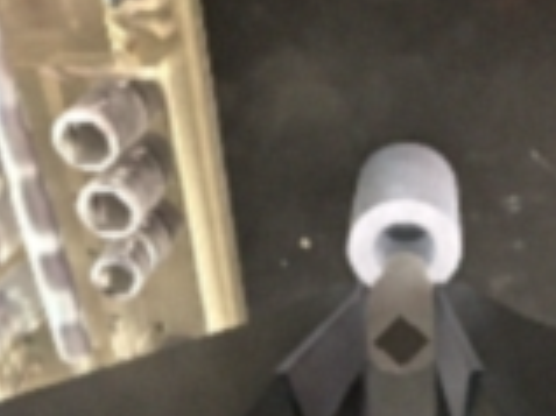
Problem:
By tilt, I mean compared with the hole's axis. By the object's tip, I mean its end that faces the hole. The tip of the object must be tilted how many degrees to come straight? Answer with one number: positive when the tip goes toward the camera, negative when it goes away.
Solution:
+7°
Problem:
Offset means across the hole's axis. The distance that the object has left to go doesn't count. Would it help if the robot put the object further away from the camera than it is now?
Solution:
Yes
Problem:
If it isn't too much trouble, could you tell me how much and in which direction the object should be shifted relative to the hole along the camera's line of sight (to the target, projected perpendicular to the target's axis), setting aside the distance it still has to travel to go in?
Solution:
6.0 mm away from the camera
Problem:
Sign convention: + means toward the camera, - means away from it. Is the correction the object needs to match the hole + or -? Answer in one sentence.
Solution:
The correction is -.
